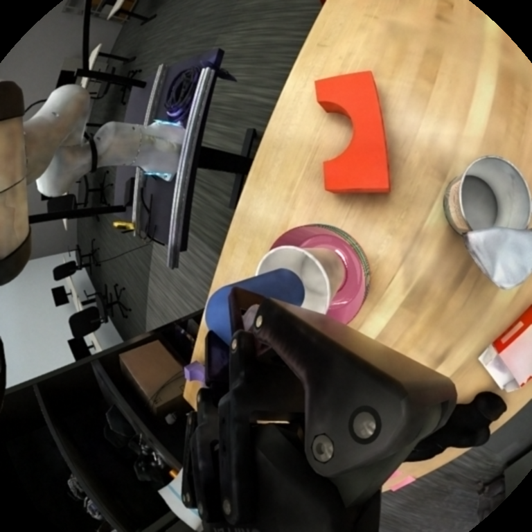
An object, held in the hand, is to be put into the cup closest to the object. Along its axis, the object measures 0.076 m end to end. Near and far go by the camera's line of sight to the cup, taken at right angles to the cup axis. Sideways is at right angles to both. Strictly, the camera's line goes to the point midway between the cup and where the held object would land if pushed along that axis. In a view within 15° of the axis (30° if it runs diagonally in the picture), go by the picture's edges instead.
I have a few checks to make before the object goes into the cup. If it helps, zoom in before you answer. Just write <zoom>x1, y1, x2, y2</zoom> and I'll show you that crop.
<zoom>240, 200, 400, 360</zoom>
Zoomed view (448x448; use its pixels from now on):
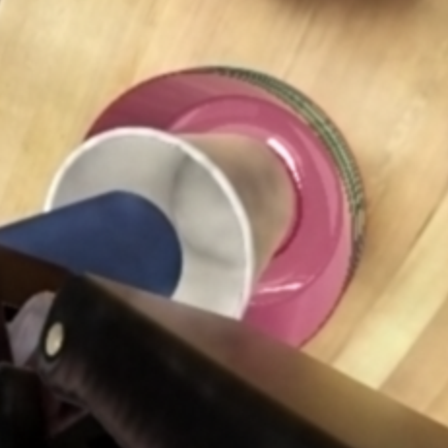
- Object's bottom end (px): (121, 255)
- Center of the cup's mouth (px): (138, 254)
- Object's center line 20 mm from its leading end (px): (93, 270)
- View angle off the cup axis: 32.9°
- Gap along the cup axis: 11.8 mm
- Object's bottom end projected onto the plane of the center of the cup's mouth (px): (139, 245)
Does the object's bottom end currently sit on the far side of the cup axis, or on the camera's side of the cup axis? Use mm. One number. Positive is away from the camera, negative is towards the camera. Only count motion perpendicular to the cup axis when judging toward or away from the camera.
-2.2
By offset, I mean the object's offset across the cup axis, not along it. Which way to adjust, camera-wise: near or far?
Far.
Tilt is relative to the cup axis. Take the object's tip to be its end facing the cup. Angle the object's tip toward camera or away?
toward
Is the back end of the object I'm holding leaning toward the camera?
Yes.
